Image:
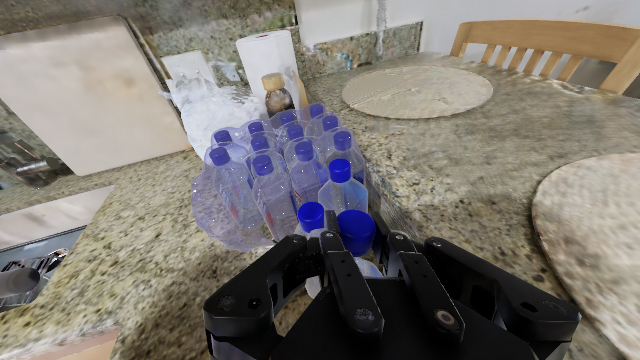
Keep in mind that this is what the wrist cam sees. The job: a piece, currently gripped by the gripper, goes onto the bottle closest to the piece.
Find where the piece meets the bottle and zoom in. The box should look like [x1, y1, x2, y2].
[310, 210, 410, 310]
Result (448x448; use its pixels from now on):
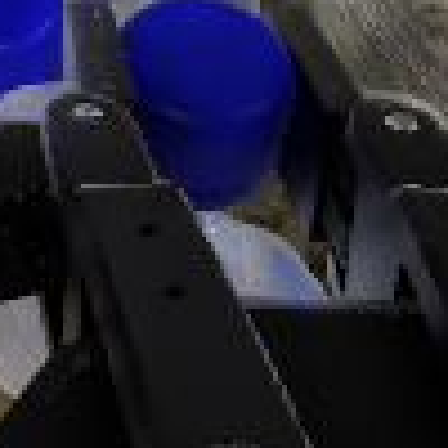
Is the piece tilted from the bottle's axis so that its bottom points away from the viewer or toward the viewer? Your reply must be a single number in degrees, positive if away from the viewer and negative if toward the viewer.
-7
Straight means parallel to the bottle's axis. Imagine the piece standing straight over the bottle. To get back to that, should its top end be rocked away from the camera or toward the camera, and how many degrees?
Toward the camera, 7 degrees.
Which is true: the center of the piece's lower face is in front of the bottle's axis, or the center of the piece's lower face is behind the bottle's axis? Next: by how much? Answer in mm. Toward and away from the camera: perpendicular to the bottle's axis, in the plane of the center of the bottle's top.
Behind, 8.7 mm
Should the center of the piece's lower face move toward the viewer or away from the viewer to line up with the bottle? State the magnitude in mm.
Toward, 8.7 mm
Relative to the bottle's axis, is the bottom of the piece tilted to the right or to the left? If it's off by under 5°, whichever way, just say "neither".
Left
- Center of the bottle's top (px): [200, 264]
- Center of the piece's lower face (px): [189, 136]
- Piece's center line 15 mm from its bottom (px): [200, 74]
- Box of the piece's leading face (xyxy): [102, 71, 277, 212]
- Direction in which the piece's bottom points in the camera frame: [-0.04, 0.82, 0.57]
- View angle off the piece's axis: 40°
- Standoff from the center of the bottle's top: 27.9 mm
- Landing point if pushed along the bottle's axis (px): [194, 218]
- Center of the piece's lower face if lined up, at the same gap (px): [195, 183]
